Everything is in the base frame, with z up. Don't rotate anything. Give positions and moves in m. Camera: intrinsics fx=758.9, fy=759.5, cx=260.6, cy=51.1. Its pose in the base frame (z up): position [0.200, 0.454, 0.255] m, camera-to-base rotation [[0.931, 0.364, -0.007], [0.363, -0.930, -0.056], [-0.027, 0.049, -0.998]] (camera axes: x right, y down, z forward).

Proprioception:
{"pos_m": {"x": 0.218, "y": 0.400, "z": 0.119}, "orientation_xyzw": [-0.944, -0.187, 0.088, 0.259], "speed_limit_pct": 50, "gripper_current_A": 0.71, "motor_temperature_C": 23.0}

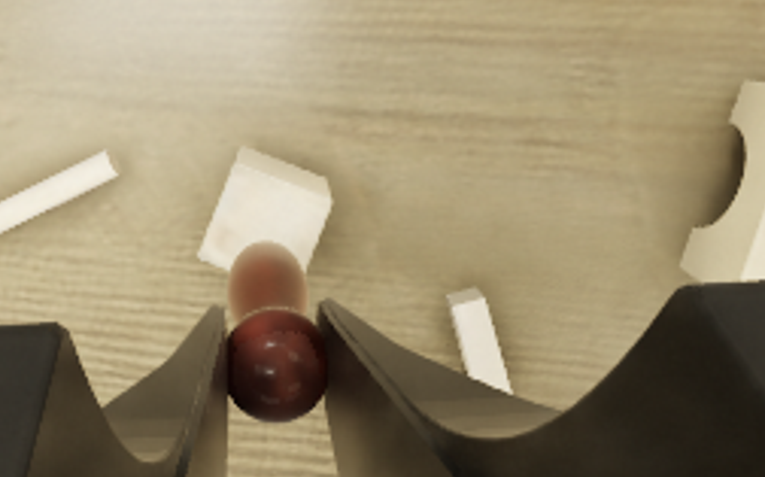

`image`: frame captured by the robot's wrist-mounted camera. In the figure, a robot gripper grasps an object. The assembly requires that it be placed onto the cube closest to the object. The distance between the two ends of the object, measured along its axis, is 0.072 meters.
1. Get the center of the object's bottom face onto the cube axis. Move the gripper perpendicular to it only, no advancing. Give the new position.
{"x": 0.215, "y": 0.406, "z": 0.119}
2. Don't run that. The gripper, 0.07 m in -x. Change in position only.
{"x": -0.070, "y": 0.000, "z": 0.000}
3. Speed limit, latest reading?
50%
